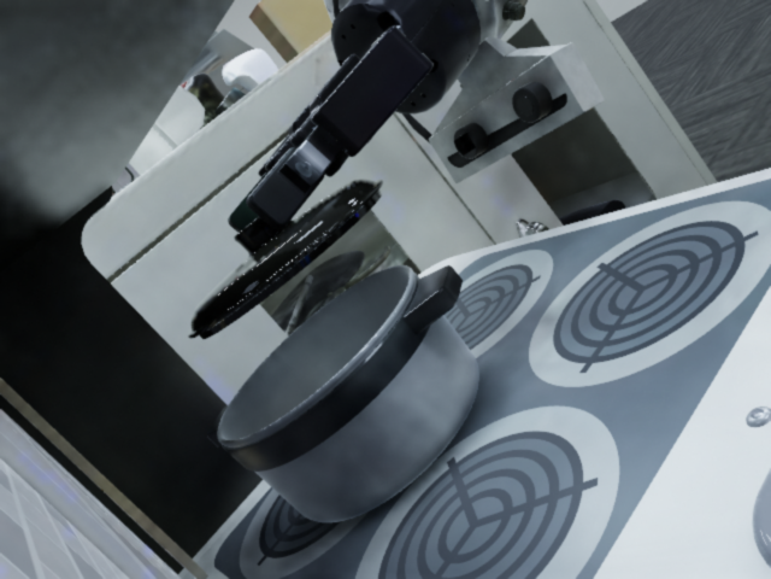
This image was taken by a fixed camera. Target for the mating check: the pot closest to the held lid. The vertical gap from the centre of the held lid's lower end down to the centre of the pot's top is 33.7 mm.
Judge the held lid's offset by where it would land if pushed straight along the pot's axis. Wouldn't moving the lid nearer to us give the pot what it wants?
Yes
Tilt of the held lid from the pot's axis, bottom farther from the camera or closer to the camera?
closer
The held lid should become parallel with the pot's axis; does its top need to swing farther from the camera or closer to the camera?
closer
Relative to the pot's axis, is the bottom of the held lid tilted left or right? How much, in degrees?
2° left
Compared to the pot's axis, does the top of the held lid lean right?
yes
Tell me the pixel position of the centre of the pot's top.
(312, 348)
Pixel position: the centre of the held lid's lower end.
(292, 264)
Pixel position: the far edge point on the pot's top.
(297, 326)
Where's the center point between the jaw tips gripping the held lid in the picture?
(253, 225)
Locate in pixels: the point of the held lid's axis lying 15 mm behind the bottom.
(273, 241)
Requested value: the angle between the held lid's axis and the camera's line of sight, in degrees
86
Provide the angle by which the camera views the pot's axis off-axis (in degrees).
76
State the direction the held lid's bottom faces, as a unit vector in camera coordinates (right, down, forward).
[0.61, 0.77, 0.18]
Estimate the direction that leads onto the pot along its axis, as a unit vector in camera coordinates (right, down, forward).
[0.63, 0.74, 0.24]
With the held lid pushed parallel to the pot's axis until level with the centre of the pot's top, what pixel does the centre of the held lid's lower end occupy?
(335, 313)
